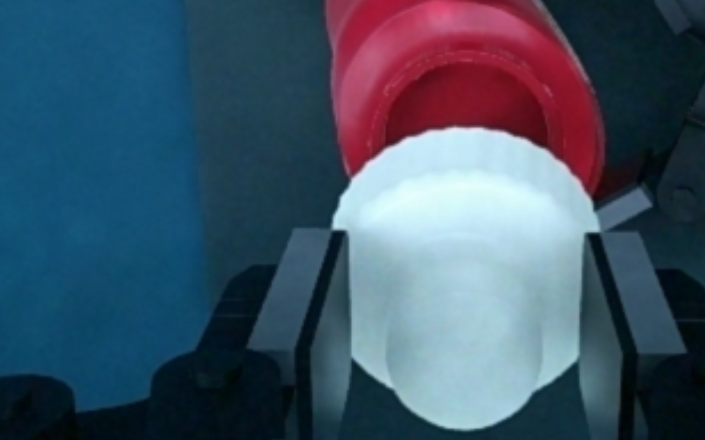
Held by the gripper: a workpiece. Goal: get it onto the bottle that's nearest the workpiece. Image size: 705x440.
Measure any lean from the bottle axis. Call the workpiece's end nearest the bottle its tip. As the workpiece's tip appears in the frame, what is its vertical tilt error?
Tip tilted up
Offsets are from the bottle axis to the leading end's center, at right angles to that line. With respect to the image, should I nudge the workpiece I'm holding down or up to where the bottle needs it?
up
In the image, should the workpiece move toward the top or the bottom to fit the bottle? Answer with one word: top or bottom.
top
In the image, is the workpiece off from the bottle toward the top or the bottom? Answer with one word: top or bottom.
bottom
